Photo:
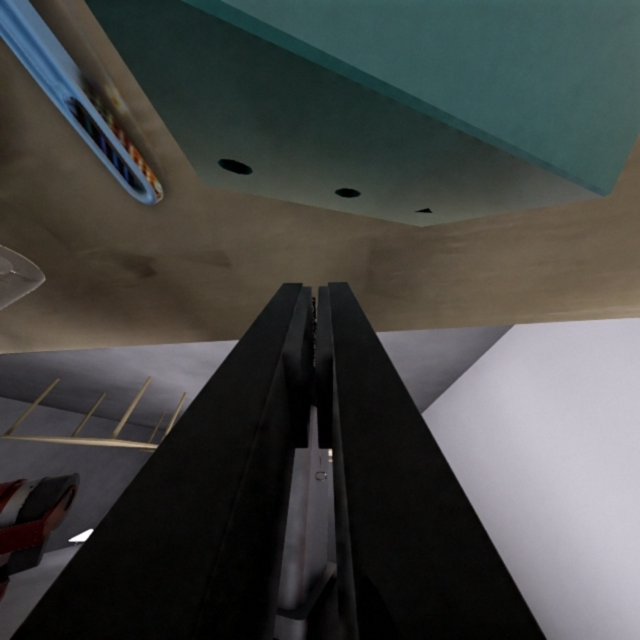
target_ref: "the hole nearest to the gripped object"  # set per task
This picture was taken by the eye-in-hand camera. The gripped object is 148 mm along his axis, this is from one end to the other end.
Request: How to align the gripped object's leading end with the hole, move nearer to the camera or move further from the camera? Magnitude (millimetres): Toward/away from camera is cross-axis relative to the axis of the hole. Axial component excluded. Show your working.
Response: Leading end at [313, 297], hole at [347, 193]
Gap along the axis ≈ 30.3 mm
Pushed straight in, it lands at [321, 190]
Its miss has a component of 1.0 px nearer to the camera
Scale that way ≈ 1.26 px/mm
Offset = 1.0 / 1.26 = 0.8 mm
Answer: further, 0.8 mm
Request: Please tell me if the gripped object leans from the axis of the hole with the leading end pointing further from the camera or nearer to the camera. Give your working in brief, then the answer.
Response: If it were straight, the gripped object would be seen about 101° from end-on
It's seen about 115° from end-on
Its back end leans 115 - 101 = 14° further from the camera, so its leading end points nearer to the camera
Answer: nearer
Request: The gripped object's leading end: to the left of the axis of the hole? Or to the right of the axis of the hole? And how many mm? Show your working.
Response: Leading end at [313, 297], hole at [347, 193]
Gap along the axis ≈ 30.3 mm
Pushed straight in, it lands at [321, 190]
Its miss has a component of 25.9 px to the left
Scale that way ≈ 3.55 px/mm
Offset = 25.9 / 3.55 = 7.3 mm
Answer: left, 7.3 mm
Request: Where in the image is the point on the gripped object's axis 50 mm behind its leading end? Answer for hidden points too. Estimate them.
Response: [317, 395]
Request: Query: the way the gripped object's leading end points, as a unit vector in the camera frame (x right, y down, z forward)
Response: [-0.02, -0.85, -0.53]
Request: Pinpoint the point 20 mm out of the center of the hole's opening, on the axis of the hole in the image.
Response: [339, 266]
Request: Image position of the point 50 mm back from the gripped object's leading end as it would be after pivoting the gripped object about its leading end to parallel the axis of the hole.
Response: [304, 418]
